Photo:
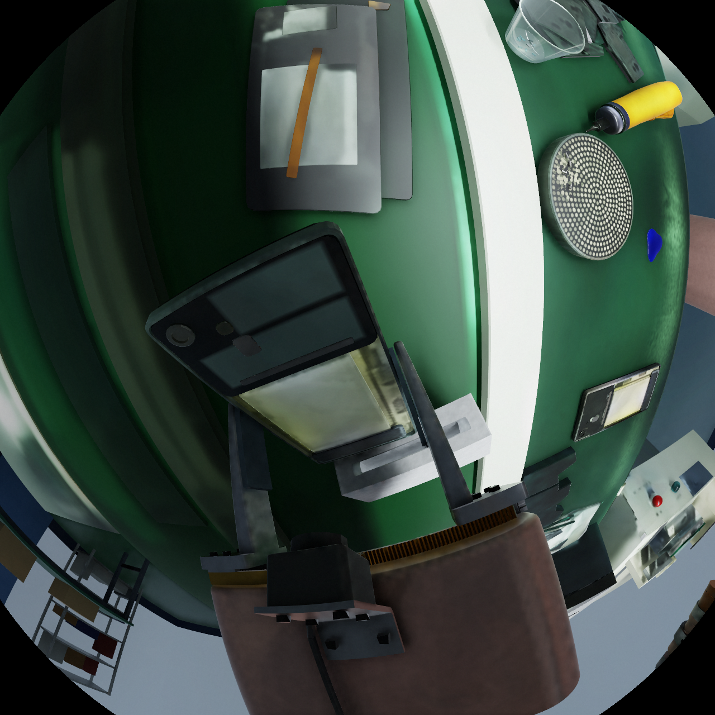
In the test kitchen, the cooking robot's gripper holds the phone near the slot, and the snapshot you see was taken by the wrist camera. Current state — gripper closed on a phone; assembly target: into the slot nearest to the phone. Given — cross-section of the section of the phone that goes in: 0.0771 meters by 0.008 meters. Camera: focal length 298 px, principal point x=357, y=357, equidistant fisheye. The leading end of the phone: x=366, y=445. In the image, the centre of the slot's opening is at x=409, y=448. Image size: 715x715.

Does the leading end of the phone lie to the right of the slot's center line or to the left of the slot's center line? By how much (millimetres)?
Left, 31.0 mm
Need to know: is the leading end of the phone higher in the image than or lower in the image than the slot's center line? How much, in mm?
Higher, 4.9 mm
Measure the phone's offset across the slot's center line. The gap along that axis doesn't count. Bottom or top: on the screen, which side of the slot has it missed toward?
top
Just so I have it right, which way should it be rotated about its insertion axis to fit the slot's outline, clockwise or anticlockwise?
Anticlockwise
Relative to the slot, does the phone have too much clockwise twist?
Yes.
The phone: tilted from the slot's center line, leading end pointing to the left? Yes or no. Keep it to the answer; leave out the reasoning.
Yes
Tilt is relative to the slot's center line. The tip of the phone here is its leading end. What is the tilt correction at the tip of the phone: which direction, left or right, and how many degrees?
Right, 4.9°
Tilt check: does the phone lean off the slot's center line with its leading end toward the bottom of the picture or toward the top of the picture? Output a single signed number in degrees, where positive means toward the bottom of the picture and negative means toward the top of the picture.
+2.0
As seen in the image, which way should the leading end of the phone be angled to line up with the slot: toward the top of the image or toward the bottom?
top
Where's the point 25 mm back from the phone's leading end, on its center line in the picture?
x=356, y=434
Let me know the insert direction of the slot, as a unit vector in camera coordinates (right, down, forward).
[0.38, 0.51, 0.77]
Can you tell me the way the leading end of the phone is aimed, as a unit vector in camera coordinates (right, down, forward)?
[0.30, 0.56, 0.78]
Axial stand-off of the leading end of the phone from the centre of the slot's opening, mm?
3.8 mm
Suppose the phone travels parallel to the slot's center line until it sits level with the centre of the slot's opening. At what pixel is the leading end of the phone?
x=368, y=447
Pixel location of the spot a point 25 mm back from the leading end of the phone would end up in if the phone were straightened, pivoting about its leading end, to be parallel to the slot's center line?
x=353, y=436
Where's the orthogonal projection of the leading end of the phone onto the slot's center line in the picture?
x=408, y=447
